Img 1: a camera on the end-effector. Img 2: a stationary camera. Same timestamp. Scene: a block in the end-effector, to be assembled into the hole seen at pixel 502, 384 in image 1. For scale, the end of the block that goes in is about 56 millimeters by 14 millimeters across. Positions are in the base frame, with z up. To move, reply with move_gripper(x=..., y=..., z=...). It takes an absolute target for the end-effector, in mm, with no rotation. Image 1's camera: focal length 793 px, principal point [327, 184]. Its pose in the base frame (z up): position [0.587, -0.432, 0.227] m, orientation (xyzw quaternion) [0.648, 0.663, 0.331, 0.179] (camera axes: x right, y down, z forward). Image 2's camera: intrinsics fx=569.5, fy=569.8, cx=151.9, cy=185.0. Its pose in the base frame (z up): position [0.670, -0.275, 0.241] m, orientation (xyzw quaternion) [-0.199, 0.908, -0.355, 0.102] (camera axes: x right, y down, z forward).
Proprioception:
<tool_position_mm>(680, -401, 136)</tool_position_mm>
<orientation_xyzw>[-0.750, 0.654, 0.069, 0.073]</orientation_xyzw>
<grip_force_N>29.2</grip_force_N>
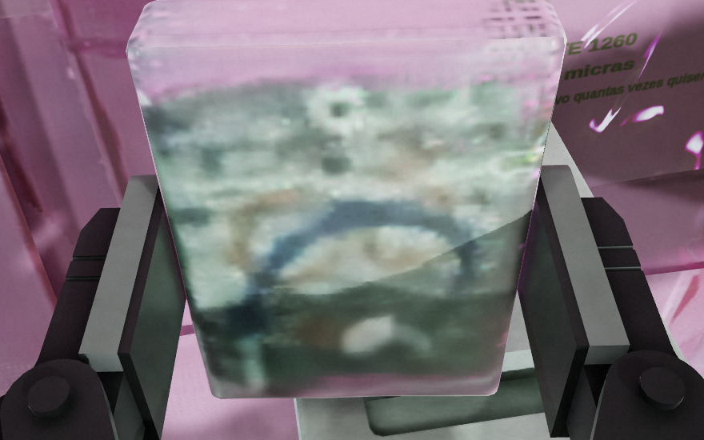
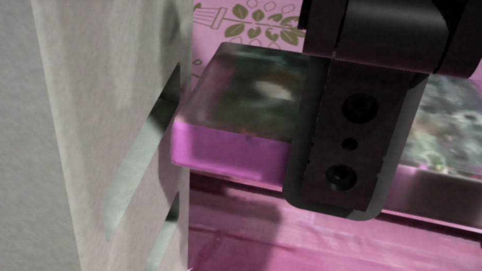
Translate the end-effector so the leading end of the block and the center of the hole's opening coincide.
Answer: move_gripper(x=681, y=-371, z=142)
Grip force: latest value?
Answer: 29.2 N
